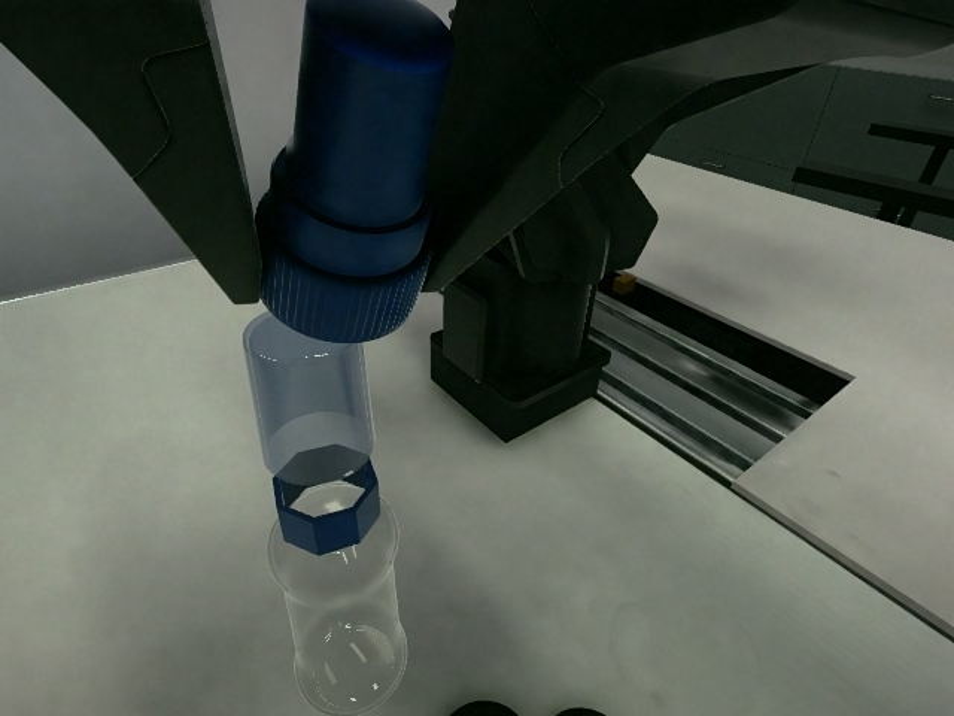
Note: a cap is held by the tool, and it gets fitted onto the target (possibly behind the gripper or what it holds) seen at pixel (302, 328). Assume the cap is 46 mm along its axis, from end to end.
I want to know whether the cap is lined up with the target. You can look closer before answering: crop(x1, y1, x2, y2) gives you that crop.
crop(80, 0, 640, 560)
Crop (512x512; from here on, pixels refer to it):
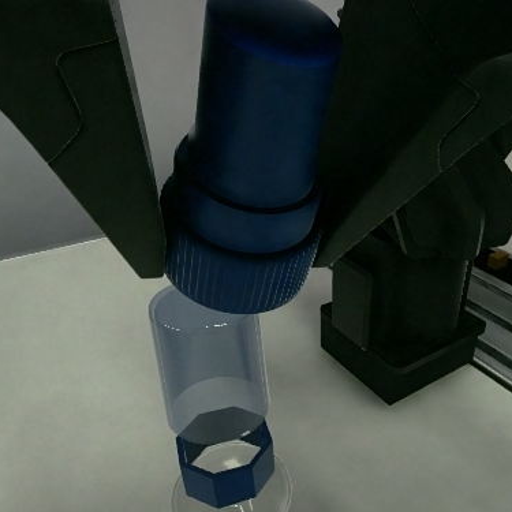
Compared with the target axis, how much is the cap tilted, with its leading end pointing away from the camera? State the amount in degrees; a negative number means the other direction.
21
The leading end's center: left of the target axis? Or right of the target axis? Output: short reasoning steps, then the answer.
Leading end at [236, 257], target at [203, 300]
Gap along the axis ≈ 7.4 mm
Pushed straight on, it lands at [240, 290]
Its miss has a component of 38.1 px right
Scale that way ≈ 5.22 px/mm
Offset = 38.1 / 5.22 = 7.3 mm
=> Right
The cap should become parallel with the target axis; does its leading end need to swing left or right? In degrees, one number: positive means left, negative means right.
-10
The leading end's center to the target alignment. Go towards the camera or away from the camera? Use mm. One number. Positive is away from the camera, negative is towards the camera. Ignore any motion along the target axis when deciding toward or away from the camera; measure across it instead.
-2.3
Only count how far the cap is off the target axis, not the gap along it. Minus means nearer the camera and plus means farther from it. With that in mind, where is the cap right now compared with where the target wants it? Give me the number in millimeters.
+2.3 mm
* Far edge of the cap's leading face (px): [233, 208]
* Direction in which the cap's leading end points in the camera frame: [-0.31, 0.58, 0.76]
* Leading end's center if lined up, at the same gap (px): [197, 266]
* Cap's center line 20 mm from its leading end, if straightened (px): [226, 152]
